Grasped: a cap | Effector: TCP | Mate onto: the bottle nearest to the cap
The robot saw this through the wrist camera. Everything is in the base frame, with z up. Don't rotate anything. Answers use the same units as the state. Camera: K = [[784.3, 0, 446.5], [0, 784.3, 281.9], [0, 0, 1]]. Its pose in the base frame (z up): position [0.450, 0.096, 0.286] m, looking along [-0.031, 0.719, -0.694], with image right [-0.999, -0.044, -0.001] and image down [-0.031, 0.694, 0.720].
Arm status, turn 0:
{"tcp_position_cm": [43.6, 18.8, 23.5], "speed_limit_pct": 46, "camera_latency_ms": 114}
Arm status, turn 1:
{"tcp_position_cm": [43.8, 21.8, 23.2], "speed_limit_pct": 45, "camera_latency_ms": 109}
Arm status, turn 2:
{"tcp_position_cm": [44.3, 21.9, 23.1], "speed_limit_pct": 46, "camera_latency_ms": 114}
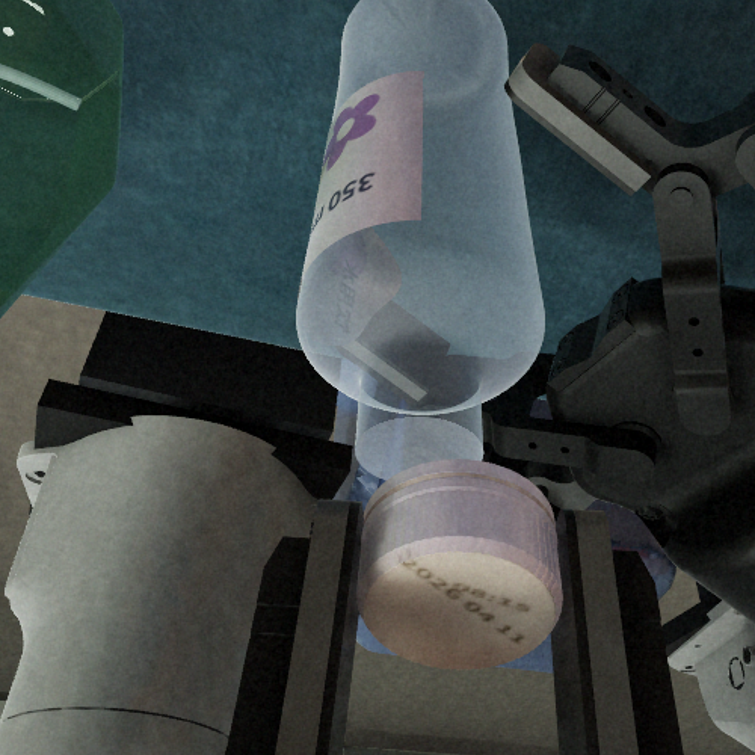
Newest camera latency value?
114 ms
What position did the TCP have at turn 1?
[43.8, 21.8, 23.2]
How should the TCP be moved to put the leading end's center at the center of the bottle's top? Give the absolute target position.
[45.0, 22.6, 21.2]
